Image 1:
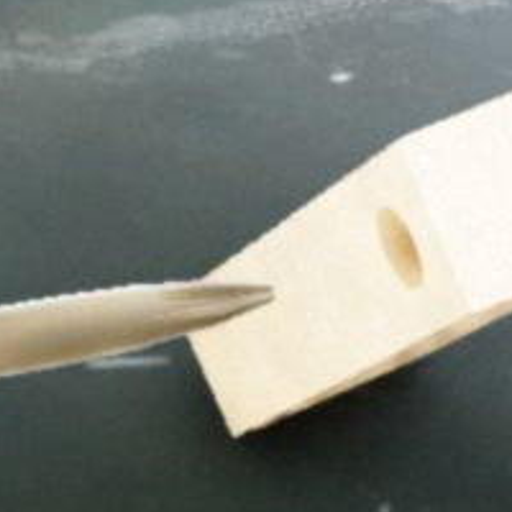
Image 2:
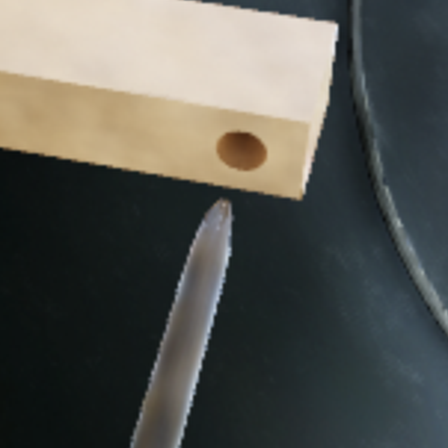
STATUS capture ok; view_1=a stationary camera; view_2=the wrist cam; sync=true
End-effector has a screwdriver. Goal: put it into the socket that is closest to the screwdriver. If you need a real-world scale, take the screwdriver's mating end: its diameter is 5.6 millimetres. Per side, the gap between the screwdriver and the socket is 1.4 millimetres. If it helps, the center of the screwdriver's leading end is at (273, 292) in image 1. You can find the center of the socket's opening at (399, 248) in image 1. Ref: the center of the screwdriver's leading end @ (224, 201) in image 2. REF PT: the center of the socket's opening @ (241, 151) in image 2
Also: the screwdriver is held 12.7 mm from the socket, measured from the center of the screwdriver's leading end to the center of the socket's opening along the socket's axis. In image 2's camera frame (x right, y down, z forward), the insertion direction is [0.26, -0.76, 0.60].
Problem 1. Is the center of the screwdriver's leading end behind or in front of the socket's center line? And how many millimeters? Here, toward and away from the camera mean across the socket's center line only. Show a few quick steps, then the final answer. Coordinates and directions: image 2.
Image 2: leading end at (224, 201), socket at (241, 151)
Image 1: leading end at (273, 292), socket at (399, 248)
Let g be the gap along the axis, d the offset away from image 2's camera, and s the offset to the right in image 2
s ≈ -0.3 mm
In image 2 it looks 8.2 mm out along the axis: 0.69 g + 0.72 d = 8.2
In image 1 it looks -0.8 mm across the axis (down is positive): 0.99 d + 0.11 s = -0.8
Solving: g = 12.7 mm, d = -0.8 mm
Answer: in front, 0.8 mm
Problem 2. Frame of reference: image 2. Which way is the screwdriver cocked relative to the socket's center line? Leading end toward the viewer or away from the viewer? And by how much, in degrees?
away, 12°
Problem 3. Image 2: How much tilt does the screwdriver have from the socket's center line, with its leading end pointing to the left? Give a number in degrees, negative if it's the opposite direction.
1
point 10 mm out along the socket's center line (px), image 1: (304, 288)
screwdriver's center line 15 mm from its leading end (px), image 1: (115, 320)
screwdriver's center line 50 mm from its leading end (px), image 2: (167, 399)
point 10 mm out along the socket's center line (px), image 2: (228, 193)
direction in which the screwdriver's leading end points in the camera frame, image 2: [0.21, -0.62, 0.76]
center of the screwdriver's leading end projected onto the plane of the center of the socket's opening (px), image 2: (240, 147)
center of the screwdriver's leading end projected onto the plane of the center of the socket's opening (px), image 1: (395, 241)
